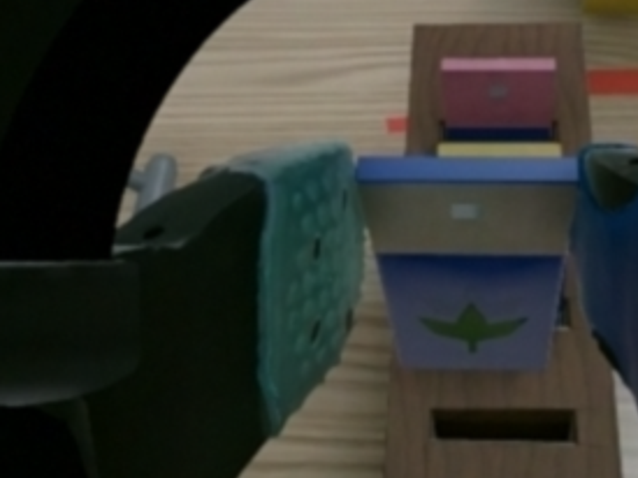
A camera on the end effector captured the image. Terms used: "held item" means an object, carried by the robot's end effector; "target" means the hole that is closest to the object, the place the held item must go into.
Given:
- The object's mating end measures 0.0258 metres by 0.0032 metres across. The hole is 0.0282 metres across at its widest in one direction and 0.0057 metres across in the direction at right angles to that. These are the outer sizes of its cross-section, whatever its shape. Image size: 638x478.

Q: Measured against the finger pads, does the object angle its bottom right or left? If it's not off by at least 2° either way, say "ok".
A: ok

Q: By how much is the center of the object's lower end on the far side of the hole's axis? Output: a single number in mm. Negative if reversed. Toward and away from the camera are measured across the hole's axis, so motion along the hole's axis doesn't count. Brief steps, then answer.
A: Bottom at (473, 360), hole at (501, 425)
Gap along the axis ≈ 30.3 mm
Pushed straight in, it lands at (476, 427)
Its miss has a component of 1.8 px toward the camera
Scale that way ≈ 5.09 px/mm
Offset = 1.8 / 5.09 = 0.4 mm
Final answer: -0.4

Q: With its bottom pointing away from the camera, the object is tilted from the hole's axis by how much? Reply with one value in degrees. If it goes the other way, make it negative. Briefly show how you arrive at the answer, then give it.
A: Bottom at (473, 360)
50 mm back along its center line: (469, 253)
If it were straight, that would be at (465, 205)
The difference has a component of 45.3 px toward the camera
At about 6.29 px/mm, that's 45.3 / 6.29 = 7.2 mm
Its tail end leans asin(7.2 / 50) = 8° that way, so its bottom points away from the camera
Final answer: 8

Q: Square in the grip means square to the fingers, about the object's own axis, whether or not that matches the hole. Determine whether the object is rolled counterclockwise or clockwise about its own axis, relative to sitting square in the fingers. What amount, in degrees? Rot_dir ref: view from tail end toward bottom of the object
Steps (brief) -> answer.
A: Across its bottom, its midline runs from (400, 359) to (546, 361)
Square in the fingers, that would run from (400, 360) to (546, 360)
So it's rolled about 1° clockwise
Final answer: clockwise, 1°

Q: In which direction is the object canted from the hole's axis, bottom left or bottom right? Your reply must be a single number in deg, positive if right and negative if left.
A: -1
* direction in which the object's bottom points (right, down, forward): [0.05, 0.58, 0.81]
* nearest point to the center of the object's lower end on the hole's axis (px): (501, 358)
